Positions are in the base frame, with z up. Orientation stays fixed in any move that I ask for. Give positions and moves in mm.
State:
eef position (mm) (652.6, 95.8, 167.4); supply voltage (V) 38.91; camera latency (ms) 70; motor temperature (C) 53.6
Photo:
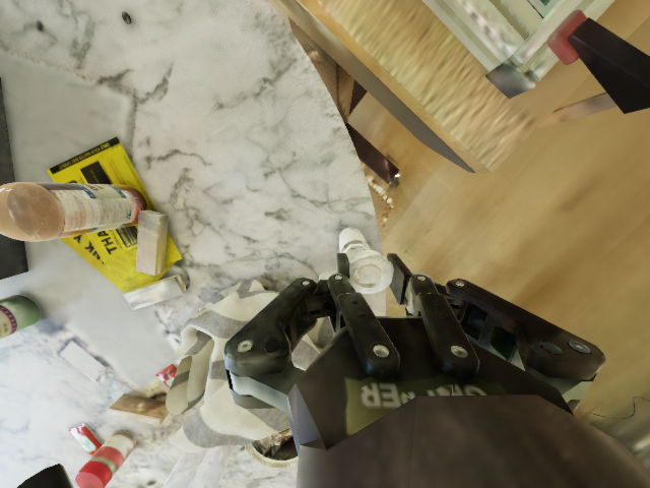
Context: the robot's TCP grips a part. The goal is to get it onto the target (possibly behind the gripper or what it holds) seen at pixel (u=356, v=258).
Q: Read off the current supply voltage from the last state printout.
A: 38.91 V
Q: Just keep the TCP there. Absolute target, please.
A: (652.6, 95.8, 167.4)
